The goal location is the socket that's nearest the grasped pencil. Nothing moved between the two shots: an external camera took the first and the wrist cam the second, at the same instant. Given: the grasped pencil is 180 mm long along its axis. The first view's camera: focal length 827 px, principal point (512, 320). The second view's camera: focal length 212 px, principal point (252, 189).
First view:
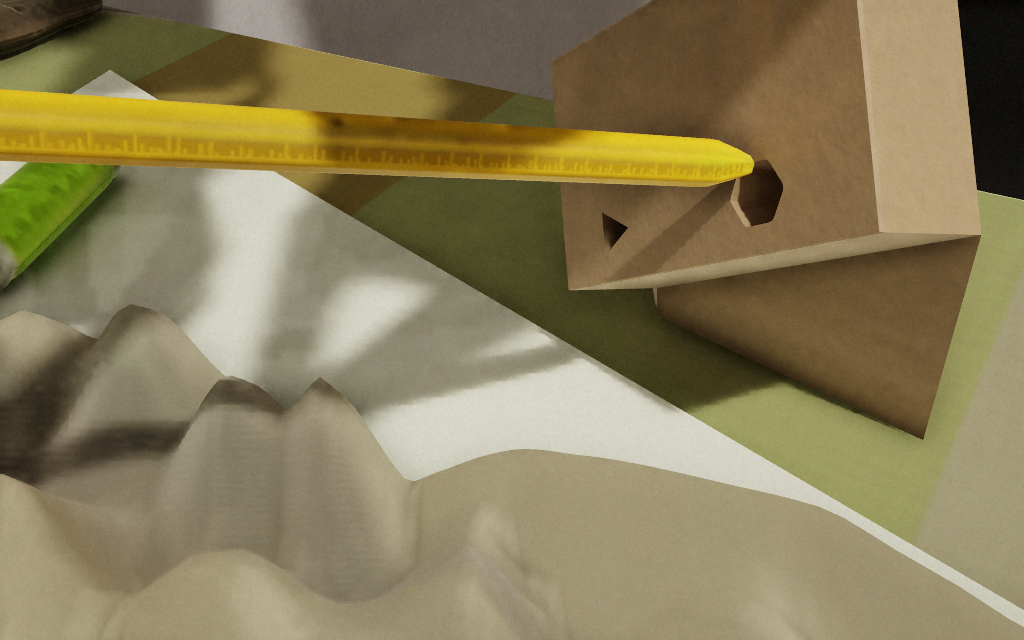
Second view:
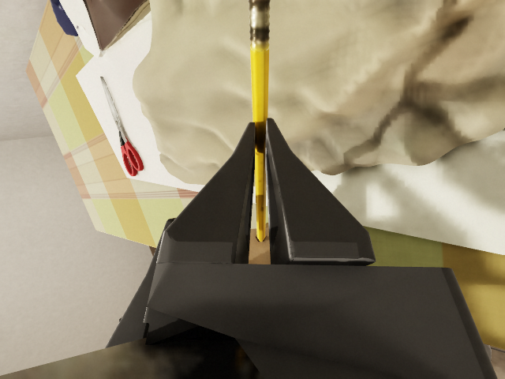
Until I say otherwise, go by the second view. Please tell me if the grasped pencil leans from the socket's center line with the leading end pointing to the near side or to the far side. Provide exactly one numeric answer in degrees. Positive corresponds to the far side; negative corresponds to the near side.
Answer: 1.5
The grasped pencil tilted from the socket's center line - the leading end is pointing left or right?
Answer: left
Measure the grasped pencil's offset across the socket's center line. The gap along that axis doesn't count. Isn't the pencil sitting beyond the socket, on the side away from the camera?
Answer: No
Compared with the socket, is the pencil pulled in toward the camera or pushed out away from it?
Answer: Pulled in
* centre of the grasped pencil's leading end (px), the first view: (748, 165)
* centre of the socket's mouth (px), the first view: (755, 193)
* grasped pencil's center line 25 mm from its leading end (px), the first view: (621, 158)
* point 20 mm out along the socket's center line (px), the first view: (665, 188)
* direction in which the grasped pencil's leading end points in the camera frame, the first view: [0.90, -0.04, 0.44]
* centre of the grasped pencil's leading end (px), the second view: (261, 240)
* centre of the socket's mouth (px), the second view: (261, 236)
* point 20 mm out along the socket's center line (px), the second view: (258, 226)
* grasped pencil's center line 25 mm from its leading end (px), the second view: (261, 227)
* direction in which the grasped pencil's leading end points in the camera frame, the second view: [0.04, 0.66, 0.75]
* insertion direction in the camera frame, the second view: [0.14, 0.66, 0.74]
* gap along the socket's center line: 0.9 mm
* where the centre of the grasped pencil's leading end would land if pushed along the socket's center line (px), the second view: (261, 241)
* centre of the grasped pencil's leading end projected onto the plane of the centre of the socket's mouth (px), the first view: (752, 165)
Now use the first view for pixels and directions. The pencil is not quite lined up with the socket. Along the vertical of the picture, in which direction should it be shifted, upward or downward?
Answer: Downward
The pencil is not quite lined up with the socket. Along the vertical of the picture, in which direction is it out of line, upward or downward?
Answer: Upward
